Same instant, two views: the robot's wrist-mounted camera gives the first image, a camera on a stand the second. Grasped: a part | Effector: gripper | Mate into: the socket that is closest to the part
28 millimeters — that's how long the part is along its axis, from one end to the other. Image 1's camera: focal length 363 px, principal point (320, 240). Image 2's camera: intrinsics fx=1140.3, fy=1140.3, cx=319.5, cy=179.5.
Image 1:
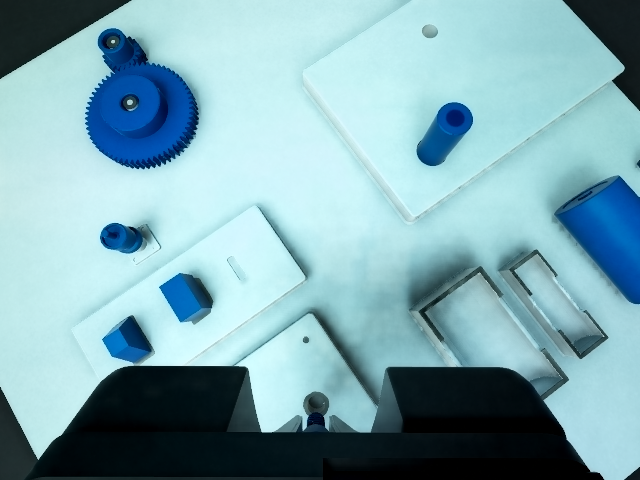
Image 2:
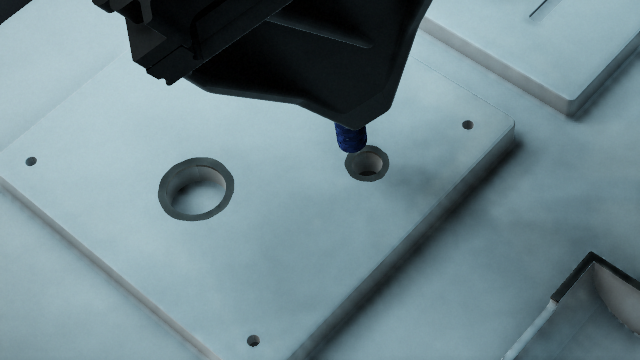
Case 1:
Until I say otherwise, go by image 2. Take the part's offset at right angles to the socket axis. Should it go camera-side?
No.

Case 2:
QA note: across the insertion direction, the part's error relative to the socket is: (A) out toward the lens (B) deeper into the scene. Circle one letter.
A

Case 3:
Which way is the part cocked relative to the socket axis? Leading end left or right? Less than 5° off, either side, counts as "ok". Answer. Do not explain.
ok

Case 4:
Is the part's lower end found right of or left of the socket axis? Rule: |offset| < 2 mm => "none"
left

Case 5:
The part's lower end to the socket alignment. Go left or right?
right
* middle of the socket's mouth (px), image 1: (316, 404)
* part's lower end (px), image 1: (315, 421)
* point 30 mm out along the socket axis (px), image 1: (314, 425)
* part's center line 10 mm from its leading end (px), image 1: (315, 429)
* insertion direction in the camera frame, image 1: [0.02, 0.16, 0.99]
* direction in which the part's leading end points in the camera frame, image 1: [0.00, 0.12, 0.99]
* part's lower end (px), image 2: (352, 140)
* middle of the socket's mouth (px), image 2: (367, 163)
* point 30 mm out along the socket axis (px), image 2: (363, 97)
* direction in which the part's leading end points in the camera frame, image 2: [0.11, 0.54, 0.83]
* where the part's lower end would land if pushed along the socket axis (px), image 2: (354, 166)
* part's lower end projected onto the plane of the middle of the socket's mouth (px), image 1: (316, 413)
